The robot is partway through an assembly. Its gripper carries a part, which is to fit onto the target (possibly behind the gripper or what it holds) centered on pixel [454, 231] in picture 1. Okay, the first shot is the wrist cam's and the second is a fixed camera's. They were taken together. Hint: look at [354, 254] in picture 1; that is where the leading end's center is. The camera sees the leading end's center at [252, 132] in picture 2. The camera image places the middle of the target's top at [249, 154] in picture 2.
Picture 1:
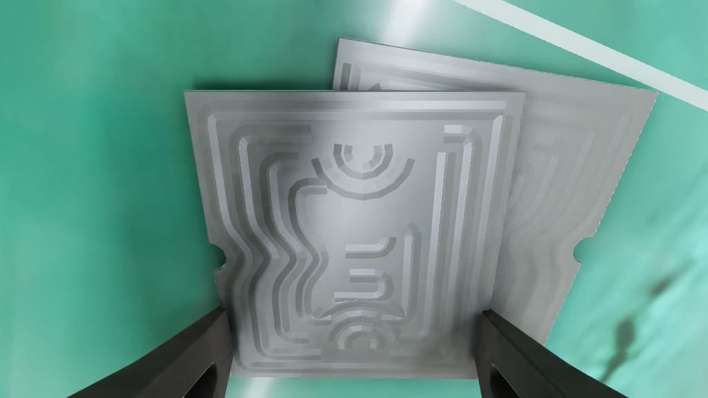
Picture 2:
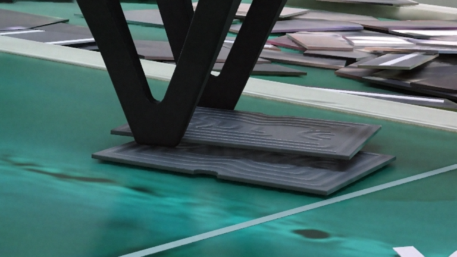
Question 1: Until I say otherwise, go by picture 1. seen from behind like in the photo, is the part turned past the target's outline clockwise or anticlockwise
anticlockwise
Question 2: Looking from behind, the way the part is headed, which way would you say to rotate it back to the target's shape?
Clockwise.
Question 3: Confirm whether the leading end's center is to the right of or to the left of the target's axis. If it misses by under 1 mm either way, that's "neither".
left
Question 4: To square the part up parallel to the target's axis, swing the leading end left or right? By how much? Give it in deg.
1 degree left
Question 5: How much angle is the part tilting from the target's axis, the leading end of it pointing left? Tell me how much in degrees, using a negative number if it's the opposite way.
-1
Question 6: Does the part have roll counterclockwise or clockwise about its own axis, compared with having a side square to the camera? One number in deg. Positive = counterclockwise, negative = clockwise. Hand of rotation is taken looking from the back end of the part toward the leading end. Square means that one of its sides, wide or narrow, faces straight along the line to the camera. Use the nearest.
+1
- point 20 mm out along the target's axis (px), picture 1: [475, 278]
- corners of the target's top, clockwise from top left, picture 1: [336, 34], [662, 90], [535, 368], [295, 337]
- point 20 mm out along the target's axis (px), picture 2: [253, 94]
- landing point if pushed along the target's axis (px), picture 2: [251, 140]
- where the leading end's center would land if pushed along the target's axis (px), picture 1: [354, 248]
